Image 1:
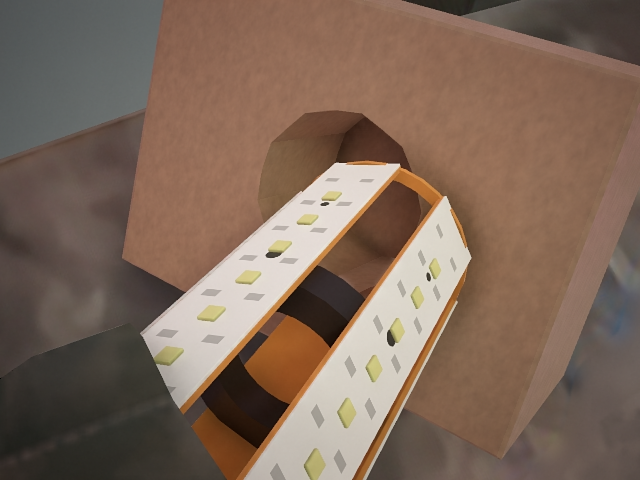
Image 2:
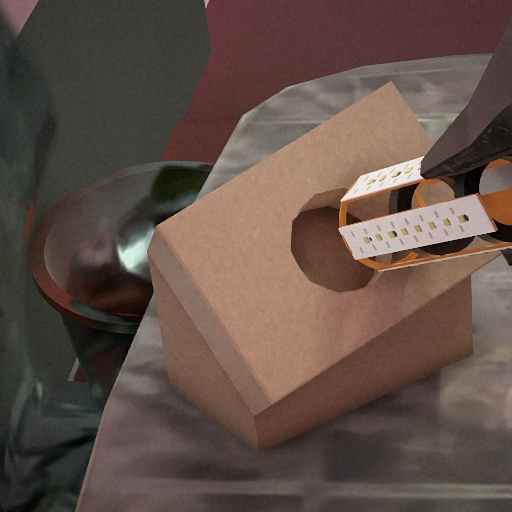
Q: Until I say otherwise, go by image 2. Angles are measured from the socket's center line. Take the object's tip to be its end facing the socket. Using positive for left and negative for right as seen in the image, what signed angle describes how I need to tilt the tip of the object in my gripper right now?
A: -15°
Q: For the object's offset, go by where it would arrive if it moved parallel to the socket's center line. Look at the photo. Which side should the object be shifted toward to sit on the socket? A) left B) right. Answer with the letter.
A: A
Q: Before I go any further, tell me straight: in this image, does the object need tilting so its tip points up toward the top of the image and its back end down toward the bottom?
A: No
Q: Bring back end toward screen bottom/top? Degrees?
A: Toward screen top, 4°
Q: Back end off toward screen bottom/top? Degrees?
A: Toward screen bottom, 4°
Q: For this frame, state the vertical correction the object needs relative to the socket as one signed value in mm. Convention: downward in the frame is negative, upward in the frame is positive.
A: -6 mm
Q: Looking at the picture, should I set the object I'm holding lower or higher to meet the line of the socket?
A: lower
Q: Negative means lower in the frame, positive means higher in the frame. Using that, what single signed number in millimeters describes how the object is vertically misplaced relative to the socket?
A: +6 mm
